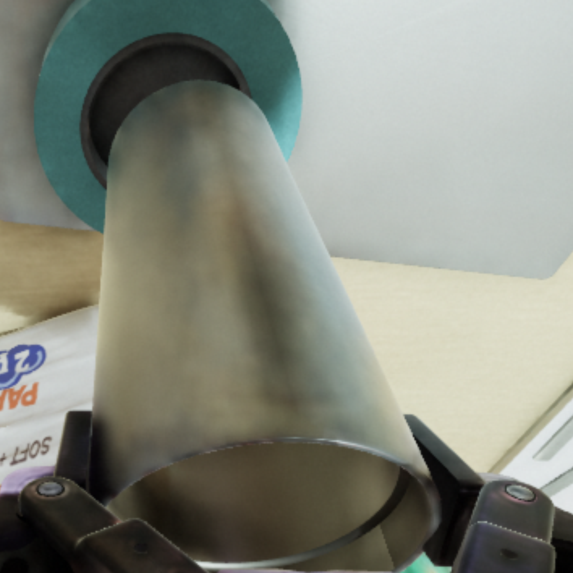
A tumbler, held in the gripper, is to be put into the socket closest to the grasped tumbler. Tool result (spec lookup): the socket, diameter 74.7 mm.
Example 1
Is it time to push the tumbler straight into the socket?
Not yet. Shift the tumbler 8 mm left and 5 mm towards the camera. Then push it straight in.
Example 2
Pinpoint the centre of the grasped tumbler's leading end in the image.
(189, 167)
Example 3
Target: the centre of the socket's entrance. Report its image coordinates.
(165, 131)
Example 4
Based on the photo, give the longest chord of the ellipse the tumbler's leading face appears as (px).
170
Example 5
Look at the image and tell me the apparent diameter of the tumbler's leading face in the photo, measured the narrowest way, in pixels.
153
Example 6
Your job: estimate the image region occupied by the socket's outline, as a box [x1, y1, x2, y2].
[87, 42, 246, 204]
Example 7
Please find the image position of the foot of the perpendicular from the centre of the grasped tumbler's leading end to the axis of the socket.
(169, 160)
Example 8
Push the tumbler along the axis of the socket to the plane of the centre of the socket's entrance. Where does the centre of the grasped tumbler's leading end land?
(185, 138)
